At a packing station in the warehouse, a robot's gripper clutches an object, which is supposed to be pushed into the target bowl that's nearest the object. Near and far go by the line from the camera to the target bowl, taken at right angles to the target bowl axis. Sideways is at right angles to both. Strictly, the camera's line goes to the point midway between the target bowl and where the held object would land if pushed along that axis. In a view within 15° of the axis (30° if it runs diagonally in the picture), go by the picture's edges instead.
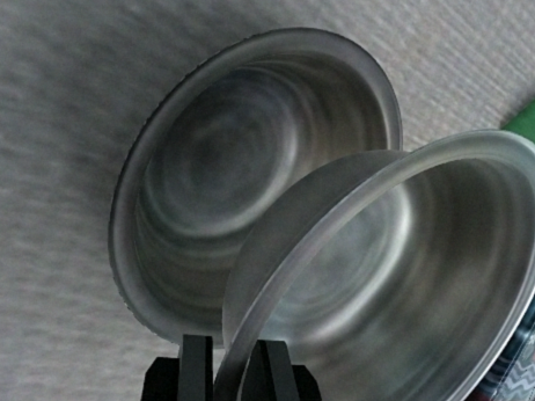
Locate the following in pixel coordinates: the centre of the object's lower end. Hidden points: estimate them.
(324, 252)
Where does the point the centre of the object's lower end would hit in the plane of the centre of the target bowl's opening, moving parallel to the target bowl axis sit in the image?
(279, 217)
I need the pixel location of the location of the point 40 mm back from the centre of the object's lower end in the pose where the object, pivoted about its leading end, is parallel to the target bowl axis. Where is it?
(407, 316)
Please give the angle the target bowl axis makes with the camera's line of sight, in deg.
45°
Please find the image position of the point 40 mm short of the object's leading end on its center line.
(400, 325)
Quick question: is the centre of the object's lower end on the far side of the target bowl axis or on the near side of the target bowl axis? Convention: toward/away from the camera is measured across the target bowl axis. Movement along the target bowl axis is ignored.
far side
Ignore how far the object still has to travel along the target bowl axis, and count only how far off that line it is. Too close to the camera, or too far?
Too far.
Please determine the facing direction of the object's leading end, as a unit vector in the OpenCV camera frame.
[-0.56, -0.42, 0.71]
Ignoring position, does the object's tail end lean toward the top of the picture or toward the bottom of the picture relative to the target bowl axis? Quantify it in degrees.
down, 5°
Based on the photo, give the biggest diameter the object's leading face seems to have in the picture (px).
202 px
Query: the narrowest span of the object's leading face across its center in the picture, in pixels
125 px
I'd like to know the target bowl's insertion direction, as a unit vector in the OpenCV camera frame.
[-0.61, -0.36, 0.71]
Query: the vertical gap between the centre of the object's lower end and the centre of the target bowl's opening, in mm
28.7 mm
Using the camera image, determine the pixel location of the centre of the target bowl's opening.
(281, 200)
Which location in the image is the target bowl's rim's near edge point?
(174, 116)
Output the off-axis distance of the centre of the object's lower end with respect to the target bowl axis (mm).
7.7 mm
